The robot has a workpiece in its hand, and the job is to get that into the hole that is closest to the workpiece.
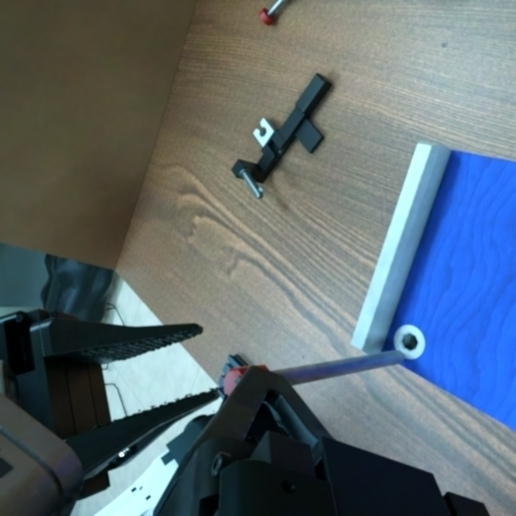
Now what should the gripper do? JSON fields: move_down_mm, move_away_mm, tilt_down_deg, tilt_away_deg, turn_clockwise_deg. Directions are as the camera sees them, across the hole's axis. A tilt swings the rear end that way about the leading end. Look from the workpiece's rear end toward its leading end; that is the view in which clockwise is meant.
{"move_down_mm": -6.9, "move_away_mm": -4.4, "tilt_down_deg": -1, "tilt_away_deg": 1, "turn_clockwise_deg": 0}

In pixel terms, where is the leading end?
(402,356)

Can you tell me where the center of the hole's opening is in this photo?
(408,342)

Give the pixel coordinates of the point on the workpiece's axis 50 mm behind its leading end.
(348,365)

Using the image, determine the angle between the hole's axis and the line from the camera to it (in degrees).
29.6°

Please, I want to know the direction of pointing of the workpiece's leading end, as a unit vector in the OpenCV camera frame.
[0.71, 0.05, 0.70]

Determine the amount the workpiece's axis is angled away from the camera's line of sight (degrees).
29.8°

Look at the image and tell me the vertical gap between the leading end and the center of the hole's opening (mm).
1 mm

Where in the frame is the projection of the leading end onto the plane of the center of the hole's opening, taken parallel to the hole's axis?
(404,355)

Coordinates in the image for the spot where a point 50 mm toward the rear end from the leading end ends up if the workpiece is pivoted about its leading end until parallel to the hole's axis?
(347,364)
